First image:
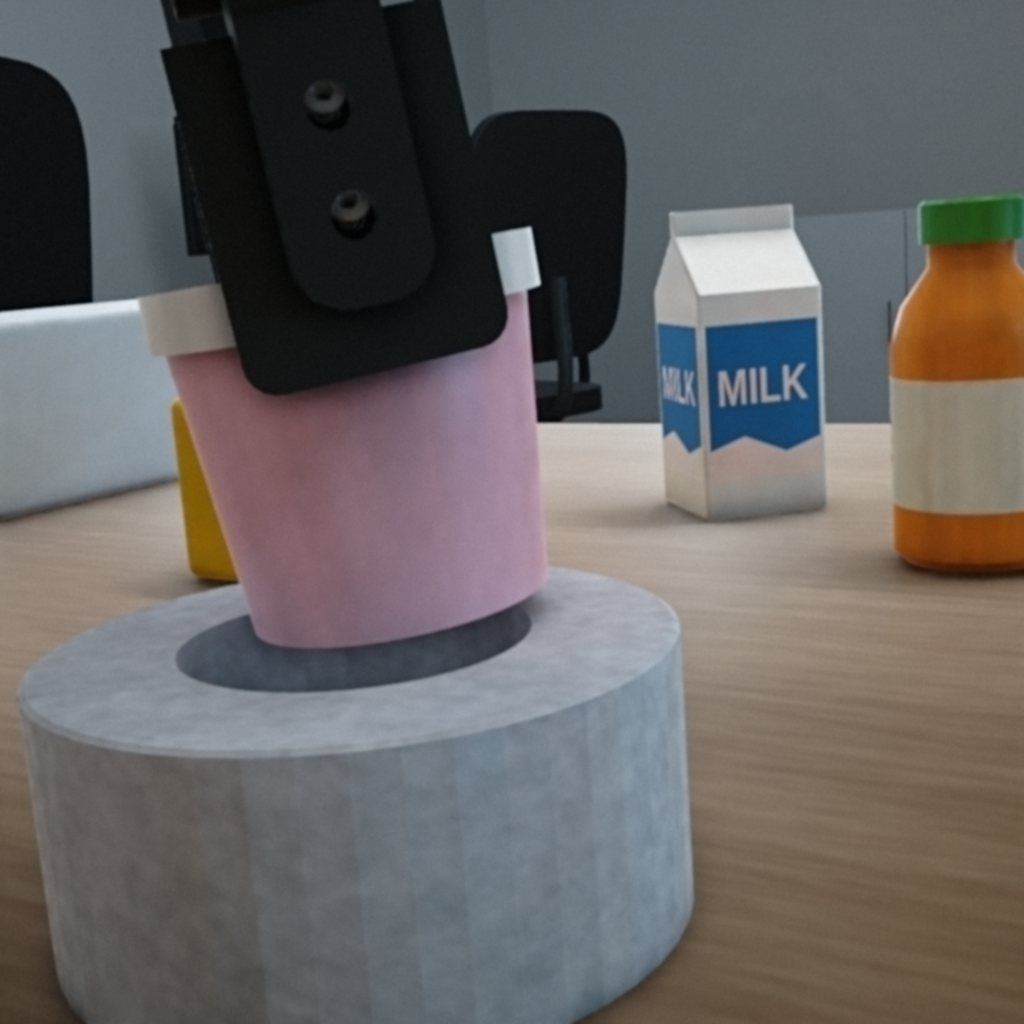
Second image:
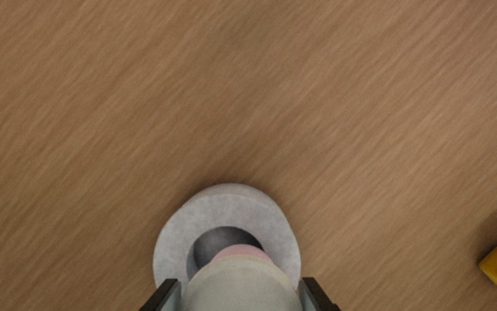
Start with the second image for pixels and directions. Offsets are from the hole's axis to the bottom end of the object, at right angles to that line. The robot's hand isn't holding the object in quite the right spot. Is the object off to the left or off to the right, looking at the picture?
It's off to the right.
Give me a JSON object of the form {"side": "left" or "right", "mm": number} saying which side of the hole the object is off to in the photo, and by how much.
{"side": "right", "mm": 10}
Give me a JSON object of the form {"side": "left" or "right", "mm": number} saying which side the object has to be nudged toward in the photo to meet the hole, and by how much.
{"side": "left", "mm": 10}
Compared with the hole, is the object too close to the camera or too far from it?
Too far
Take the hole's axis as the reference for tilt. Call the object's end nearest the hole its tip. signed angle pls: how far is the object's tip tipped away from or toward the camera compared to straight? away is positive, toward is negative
+6°
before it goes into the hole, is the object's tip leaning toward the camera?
no
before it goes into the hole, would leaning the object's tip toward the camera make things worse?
no
